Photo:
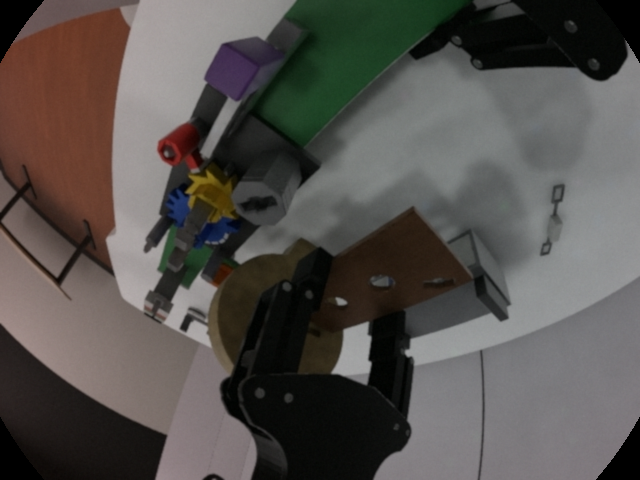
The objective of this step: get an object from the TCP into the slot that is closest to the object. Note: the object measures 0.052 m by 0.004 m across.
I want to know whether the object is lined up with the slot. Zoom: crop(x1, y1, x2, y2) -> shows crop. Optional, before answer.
crop(220, 100, 510, 390)
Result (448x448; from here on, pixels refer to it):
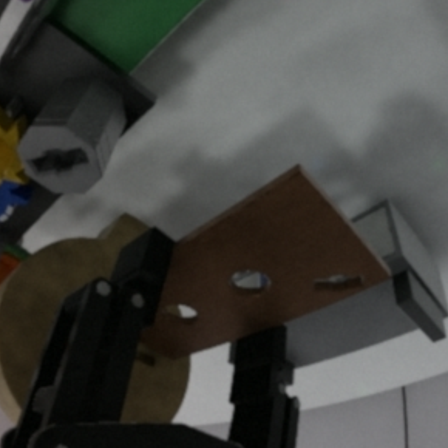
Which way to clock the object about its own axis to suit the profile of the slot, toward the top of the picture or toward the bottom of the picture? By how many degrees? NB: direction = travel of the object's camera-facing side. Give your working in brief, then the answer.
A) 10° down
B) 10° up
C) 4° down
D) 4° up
Across its leading end, its midline runs from (79,302) to (173,357)
Matched to the slot, that would run from (78,306) to (174,353)
So it's rolled about 4° toward the top of the picture
Answer: C
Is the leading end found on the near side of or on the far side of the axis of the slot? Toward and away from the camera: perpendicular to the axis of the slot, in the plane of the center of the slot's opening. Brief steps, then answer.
Leading end at (129,332), slot at (107,341)
Gap along the axis ≈ 6.8 mm
Pushed straight in, it lands at (120,335)
Its miss has a component of 14.1 px to the far side
Scale that way ≈ 1.86 px/mm
Offset = 14.1 / 1.86 = 7.6 mm
Answer: far side
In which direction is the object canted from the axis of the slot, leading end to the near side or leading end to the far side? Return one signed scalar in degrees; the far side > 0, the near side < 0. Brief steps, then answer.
Leading end at (129,332)
50 mm back along its center line: (213,296)
If it were straight, that would be at (212,299)
The difference has a component of 2.1 px to the far side
At about 1.86 px/mm, that's 2.1 / 1.86 = 1.1 mm
Its back end leans asin(1.1 / 50) = 1° that way, so its leading end points to the near side
Answer: -1
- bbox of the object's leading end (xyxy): [78, 298, 174, 361]
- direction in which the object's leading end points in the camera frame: [-0.62, 0.45, 0.64]
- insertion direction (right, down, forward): [-0.61, 0.43, 0.66]
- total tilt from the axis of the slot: 2°
